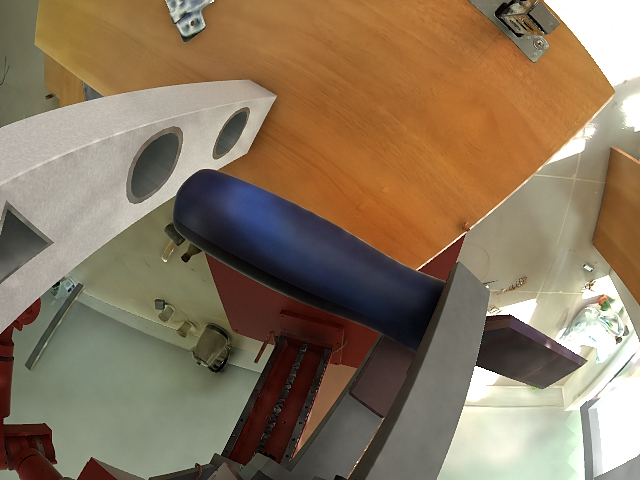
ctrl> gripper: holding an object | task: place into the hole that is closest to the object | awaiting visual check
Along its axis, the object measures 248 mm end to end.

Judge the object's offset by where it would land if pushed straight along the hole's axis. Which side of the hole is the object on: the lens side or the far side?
the lens side

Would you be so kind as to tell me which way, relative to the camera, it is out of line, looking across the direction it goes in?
Toward the camera

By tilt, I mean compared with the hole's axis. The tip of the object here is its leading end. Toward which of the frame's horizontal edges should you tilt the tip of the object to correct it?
Toward the top edge

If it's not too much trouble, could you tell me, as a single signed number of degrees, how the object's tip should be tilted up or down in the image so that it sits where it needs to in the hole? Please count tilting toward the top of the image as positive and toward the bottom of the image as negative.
+7°
